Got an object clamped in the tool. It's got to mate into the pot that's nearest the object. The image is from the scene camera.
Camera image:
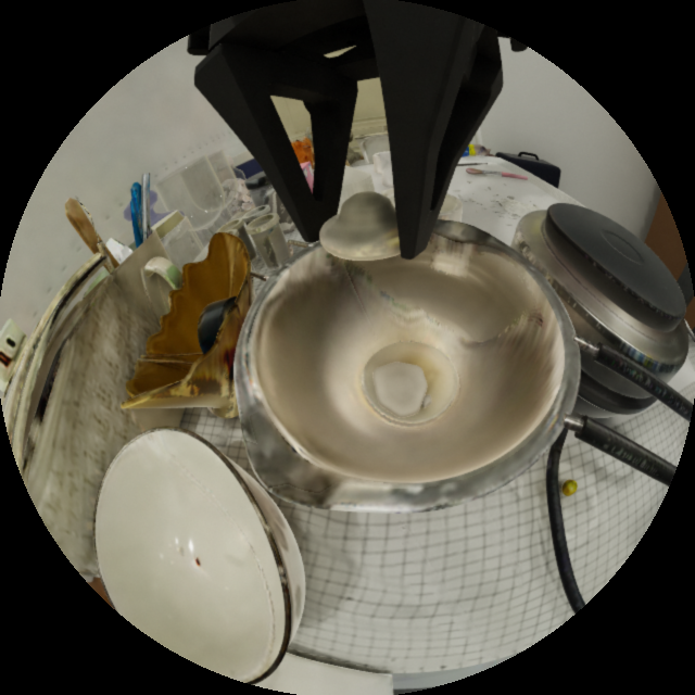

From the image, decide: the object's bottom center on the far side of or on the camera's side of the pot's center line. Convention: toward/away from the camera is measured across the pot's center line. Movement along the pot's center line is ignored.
far side

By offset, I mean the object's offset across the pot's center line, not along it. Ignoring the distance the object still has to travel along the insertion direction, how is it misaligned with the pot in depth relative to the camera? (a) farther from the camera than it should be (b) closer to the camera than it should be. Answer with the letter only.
a

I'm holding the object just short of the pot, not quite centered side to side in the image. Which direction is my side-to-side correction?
Rightward.

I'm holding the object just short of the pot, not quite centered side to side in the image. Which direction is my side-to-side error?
Leftward.

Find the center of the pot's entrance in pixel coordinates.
(406,302)

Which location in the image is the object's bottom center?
(370,237)

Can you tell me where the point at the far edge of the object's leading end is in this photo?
(370,219)

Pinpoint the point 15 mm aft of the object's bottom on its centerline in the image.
(365,199)

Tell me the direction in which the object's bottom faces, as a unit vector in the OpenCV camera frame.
[0.17, 0.60, 0.79]

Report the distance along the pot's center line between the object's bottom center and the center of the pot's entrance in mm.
16 mm

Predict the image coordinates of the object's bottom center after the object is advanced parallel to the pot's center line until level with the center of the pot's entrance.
(376,271)

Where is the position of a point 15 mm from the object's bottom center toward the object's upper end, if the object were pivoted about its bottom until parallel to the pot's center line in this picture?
(363,199)
